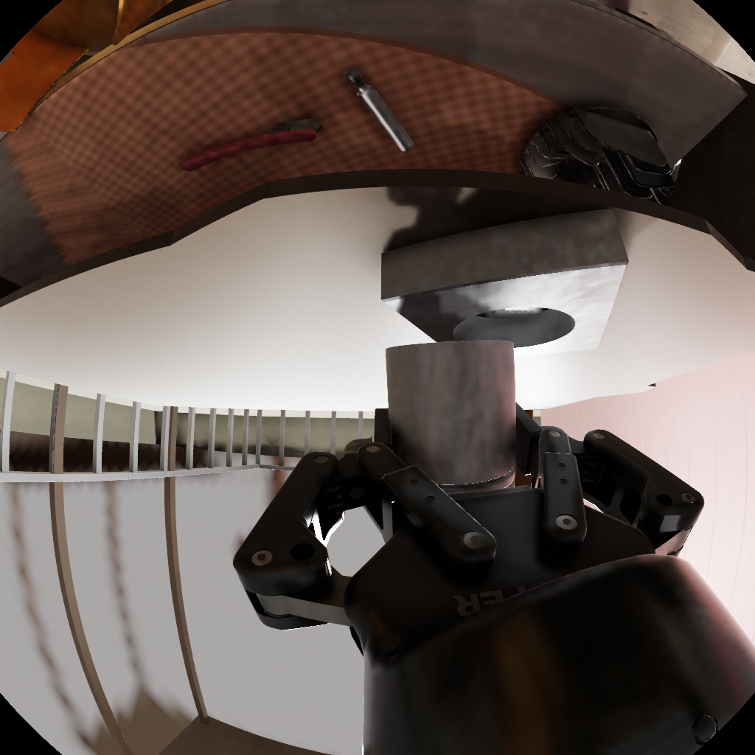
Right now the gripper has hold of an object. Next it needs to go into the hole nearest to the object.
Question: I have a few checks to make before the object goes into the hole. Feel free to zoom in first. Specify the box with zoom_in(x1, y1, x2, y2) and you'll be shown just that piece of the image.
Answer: zoom_in(260, 230, 650, 620)
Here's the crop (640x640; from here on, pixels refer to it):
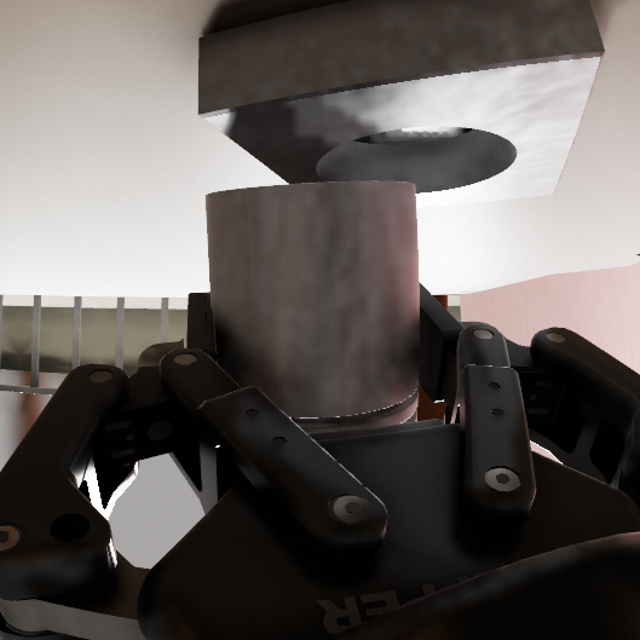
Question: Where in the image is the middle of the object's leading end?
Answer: (310, 189)
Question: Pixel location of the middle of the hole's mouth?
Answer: (417, 166)
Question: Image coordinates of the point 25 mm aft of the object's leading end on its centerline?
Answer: (314, 279)
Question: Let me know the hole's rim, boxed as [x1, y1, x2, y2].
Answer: [316, 126, 517, 194]
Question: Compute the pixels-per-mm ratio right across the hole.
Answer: 3.3
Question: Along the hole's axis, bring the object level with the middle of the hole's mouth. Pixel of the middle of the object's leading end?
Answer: (309, 163)
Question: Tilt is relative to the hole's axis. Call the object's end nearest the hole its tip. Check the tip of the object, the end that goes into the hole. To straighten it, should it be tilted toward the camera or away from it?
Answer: Away from it
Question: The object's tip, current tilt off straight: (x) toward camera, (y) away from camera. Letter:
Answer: x
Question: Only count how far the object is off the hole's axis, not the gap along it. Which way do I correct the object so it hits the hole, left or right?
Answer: right
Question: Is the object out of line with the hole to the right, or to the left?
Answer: left
